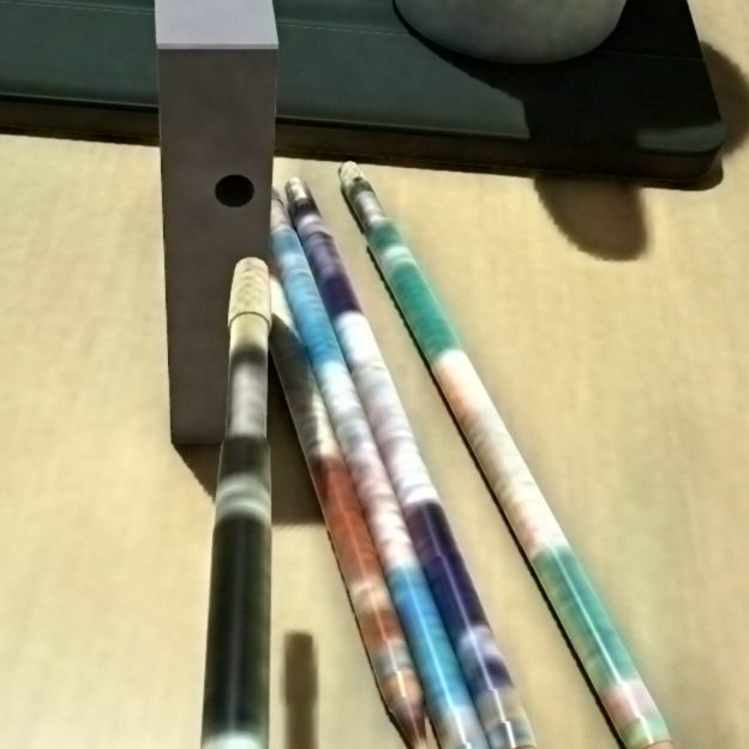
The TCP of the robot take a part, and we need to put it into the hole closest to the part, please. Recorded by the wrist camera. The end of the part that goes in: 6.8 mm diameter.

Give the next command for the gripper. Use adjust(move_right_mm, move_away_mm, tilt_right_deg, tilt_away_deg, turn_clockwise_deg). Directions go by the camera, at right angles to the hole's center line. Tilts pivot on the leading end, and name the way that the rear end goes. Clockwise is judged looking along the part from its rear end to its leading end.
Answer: adjust(-1.7, 7.4, 5, 4, 0)
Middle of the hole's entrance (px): [234, 191]
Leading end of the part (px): [251, 269]
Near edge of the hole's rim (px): [232, 174]
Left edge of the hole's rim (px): [214, 192]
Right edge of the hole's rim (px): [254, 189]
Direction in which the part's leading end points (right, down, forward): [-0.01, -0.73, 0.69]
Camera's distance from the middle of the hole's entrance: 23.6 cm
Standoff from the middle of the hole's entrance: 31.0 mm
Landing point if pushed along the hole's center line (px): [240, 157]
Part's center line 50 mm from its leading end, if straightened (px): [275, 504]
